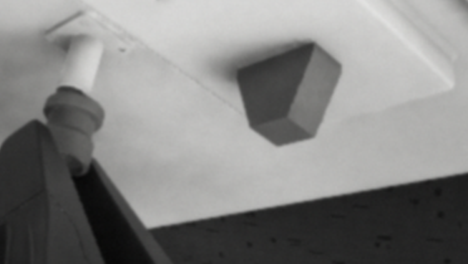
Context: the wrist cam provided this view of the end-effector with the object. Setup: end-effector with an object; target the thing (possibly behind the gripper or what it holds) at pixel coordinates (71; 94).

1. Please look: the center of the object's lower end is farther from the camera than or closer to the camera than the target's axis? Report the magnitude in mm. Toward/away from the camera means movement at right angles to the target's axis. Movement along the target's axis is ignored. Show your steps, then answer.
Leading end at x=75, y=107, target at x=71, y=94
Gap along the axis ≈ 2.0 mm
Pushed straight on, it lands at x=78, y=100
Its miss has a component of 3.5 px farther from the camera
Scale that way ≈ 1.92 px/mm
Offset = 3.5 / 1.92 = 1.8 mm
Final answer: 1.8 mm farther

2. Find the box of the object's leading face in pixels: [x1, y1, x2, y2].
[46, 90, 105, 122]

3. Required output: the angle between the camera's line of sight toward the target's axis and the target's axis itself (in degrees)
63

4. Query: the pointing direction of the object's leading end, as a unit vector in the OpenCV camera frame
[0.18, -0.75, 0.63]

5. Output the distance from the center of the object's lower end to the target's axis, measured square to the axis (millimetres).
2.7

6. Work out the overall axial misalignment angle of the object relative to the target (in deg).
2
